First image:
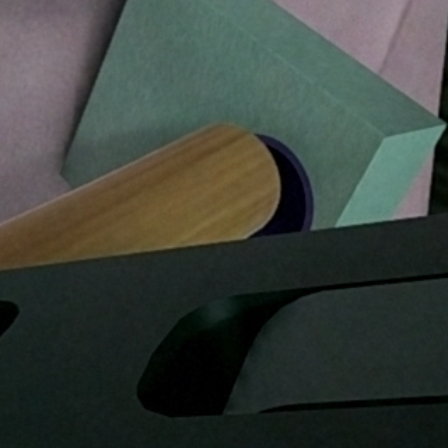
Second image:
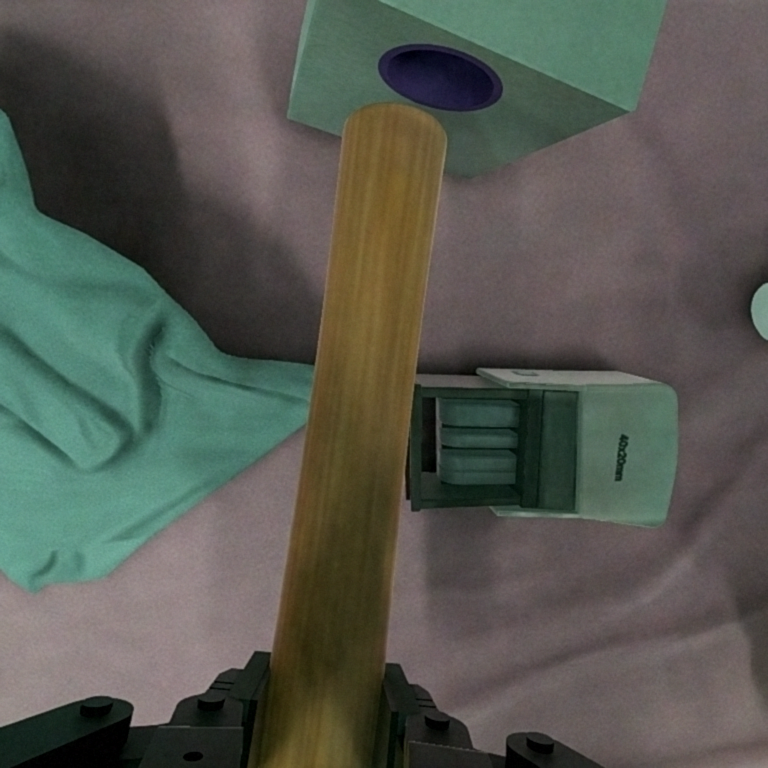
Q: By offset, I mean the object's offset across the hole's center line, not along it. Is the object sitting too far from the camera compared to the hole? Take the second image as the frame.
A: No
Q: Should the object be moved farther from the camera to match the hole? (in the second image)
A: Yes
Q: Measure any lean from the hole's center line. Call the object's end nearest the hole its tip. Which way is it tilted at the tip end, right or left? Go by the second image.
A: left
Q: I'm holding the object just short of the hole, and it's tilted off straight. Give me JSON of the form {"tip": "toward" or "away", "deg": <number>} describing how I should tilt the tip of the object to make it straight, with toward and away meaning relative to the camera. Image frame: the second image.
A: {"tip": "toward", "deg": 11}
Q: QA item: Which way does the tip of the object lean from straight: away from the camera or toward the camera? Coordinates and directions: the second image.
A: The tip leans 11° away from the camera.
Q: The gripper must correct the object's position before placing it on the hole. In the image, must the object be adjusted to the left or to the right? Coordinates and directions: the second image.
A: To the right
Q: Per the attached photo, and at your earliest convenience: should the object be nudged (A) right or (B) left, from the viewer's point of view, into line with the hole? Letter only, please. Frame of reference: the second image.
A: A
